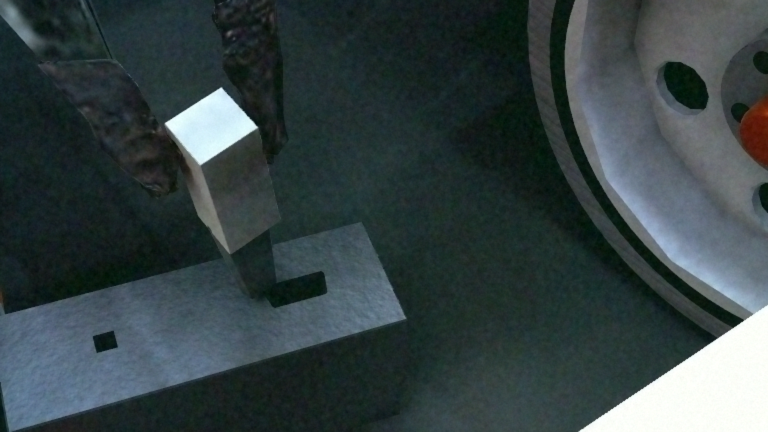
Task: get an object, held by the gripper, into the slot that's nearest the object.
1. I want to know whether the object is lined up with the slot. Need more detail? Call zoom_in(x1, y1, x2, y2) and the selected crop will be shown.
zoom_in(150, 100, 410, 360)
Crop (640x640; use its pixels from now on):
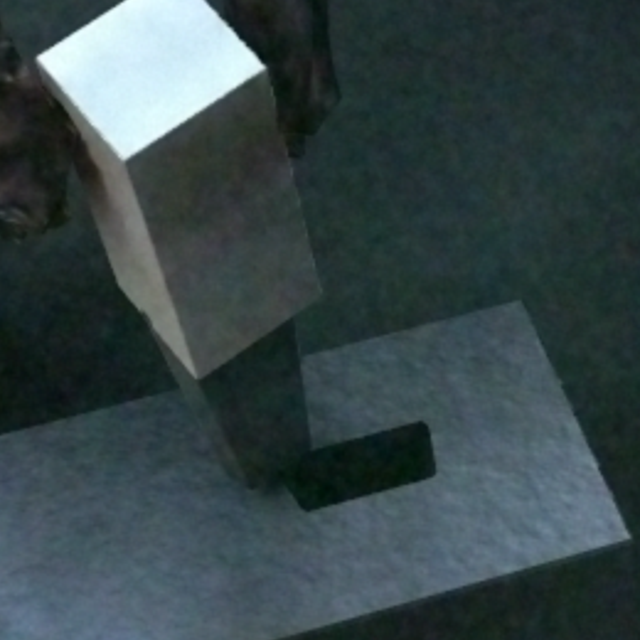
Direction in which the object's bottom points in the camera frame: [0.04, 0.50, 0.87]
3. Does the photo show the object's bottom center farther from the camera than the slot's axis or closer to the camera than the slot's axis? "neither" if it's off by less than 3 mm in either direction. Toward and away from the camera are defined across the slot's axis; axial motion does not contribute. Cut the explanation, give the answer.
neither
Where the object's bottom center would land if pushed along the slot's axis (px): [273, 473]
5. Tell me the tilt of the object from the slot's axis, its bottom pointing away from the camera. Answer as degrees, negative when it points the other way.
10
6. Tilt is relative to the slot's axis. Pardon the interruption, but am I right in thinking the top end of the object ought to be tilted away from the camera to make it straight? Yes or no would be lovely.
Yes
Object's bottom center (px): [272, 459]
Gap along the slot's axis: 2.1 mm
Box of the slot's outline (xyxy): [275, 421, 435, 510]
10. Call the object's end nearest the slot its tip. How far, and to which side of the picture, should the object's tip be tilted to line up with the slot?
5° to the left
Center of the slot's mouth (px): [360, 467]
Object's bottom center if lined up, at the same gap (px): [359, 453]
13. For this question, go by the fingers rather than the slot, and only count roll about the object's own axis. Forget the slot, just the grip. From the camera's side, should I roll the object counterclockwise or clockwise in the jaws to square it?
clockwise
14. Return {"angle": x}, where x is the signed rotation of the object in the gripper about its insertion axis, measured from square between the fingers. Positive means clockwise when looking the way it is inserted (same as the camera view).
{"angle": -16}
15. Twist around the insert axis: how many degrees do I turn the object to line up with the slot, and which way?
18°, clockwise
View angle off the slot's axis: 36 deg
